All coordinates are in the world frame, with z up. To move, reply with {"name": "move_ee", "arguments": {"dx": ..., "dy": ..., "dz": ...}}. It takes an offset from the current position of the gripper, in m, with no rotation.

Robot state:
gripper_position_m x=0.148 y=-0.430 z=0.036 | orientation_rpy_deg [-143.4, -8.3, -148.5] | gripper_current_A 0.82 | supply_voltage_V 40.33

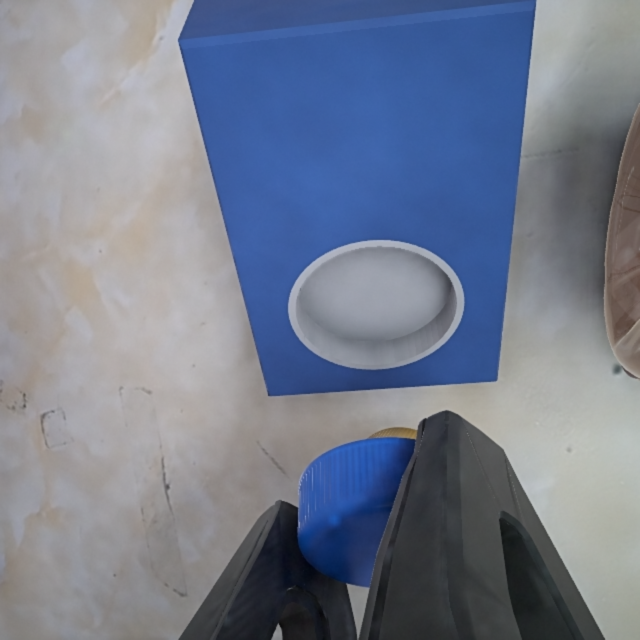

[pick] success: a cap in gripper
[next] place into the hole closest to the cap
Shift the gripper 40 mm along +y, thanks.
{"name": "move_ee", "arguments": {"dx": 0.000, "dy": 0.040, "dz": 0.000}}
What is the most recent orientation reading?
[-143.4, -8.3, -148.5]
